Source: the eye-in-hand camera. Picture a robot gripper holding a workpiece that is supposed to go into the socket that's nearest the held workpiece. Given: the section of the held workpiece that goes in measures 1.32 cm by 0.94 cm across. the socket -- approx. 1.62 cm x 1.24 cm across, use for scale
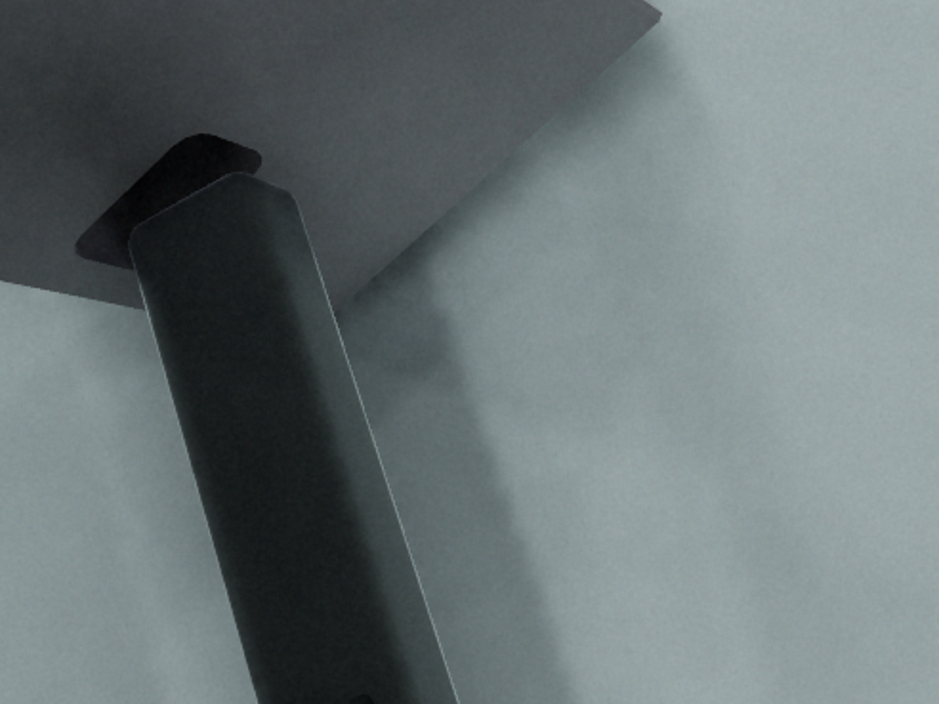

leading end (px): [207, 205]
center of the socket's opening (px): [169, 204]
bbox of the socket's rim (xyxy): [61, 127, 273, 274]
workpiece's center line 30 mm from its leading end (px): [307, 538]
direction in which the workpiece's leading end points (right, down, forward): [-0.30, -0.88, 0.36]
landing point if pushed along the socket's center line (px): [186, 173]

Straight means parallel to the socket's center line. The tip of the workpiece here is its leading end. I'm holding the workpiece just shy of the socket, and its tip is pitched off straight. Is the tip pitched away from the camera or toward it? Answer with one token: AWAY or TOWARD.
TOWARD

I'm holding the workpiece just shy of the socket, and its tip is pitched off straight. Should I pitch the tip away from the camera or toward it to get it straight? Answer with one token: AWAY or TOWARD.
AWAY

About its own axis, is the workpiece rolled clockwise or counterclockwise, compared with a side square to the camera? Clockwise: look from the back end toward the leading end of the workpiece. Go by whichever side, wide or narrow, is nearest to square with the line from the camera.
counterclockwise

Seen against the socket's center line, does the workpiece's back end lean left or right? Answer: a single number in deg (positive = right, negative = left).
-14

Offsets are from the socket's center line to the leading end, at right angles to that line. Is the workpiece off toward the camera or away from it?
toward

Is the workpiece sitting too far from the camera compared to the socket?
No
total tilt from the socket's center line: 14°
